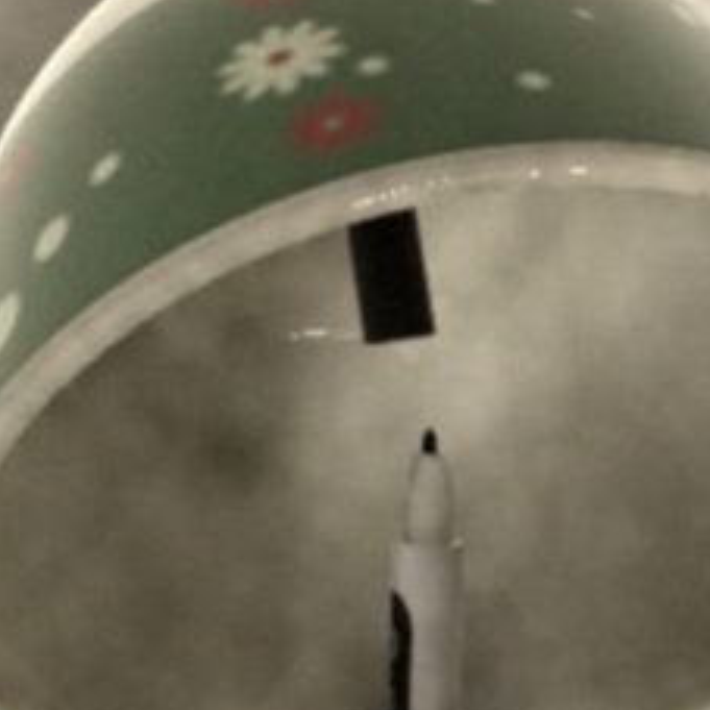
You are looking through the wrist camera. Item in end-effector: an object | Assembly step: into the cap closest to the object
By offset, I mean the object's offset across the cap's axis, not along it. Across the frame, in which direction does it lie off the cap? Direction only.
right
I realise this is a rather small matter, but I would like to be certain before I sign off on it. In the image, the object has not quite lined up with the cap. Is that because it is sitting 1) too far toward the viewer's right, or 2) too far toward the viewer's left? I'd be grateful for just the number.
1
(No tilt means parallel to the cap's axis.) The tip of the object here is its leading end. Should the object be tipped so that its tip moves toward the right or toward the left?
Its tip should move toward the left.
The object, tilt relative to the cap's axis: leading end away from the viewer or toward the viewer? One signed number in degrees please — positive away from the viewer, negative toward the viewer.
4
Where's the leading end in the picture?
[429, 425]
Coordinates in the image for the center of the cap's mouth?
[400, 340]
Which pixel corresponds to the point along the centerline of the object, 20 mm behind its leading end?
[427, 571]
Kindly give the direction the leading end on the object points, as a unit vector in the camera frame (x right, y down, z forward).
[0.01, -0.99, -0.12]
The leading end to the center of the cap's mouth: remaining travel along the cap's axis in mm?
12 mm
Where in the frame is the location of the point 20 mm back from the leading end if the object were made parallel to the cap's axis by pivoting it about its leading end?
[450, 568]
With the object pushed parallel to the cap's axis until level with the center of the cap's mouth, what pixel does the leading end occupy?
[416, 338]
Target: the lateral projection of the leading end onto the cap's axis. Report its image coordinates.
[414, 428]
